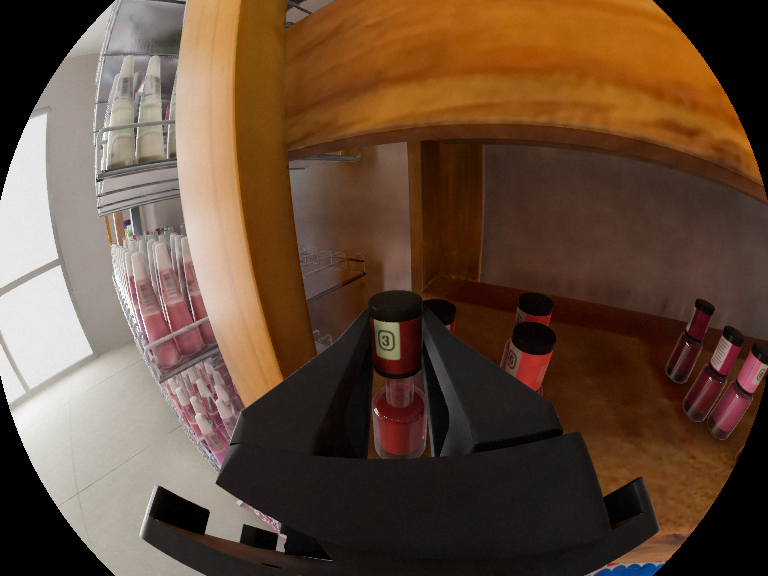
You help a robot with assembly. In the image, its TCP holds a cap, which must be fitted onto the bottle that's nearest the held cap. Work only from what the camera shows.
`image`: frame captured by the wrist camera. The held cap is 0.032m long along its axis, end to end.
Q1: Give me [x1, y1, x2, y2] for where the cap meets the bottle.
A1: [340, 290, 480, 430]
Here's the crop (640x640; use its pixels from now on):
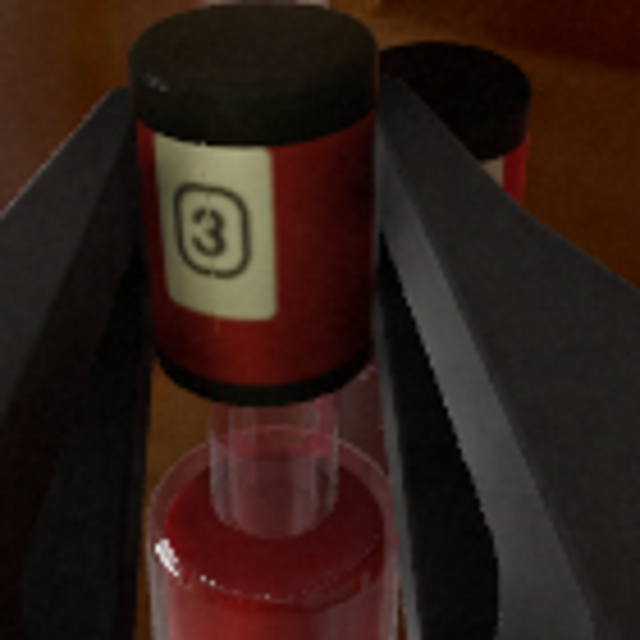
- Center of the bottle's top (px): x=272, y=417
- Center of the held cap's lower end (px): x=265, y=340
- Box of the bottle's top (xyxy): [208, 375, 337, 462]
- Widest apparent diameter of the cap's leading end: 220 px
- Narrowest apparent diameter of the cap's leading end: 124 px
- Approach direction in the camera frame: [0.04, 0.92, 0.39]
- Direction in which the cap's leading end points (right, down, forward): [0.06, 0.95, 0.31]

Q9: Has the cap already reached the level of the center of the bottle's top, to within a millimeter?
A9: No
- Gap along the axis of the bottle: 8.7 mm
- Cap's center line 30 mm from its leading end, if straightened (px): x=258, y=67
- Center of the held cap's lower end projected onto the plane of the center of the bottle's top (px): x=266, y=406

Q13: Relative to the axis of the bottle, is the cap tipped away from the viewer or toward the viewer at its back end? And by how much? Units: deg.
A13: Away, 4.6°

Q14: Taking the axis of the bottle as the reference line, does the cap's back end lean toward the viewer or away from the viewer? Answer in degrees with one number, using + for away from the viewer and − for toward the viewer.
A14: 4.6

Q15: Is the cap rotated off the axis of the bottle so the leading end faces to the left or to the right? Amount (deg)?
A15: Right, 1.0°
